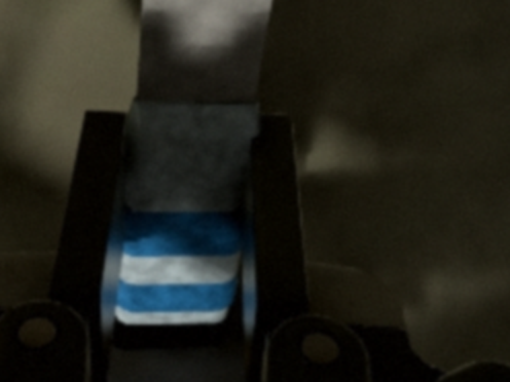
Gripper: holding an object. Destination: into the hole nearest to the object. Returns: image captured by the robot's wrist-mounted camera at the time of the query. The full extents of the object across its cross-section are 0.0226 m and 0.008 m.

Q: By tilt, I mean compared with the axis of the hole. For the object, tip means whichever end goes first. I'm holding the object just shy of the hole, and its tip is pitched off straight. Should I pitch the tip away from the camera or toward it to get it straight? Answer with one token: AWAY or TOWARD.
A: TOWARD

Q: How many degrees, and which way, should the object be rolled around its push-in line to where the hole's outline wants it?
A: 5° clockwise.

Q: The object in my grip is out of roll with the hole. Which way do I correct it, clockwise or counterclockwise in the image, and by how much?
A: Clockwise, by 5°.

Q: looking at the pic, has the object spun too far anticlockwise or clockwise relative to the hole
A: anticlockwise

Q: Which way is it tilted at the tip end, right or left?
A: left

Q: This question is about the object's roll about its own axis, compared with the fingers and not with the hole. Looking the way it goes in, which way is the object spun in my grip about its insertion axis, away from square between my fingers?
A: Counterclockwise
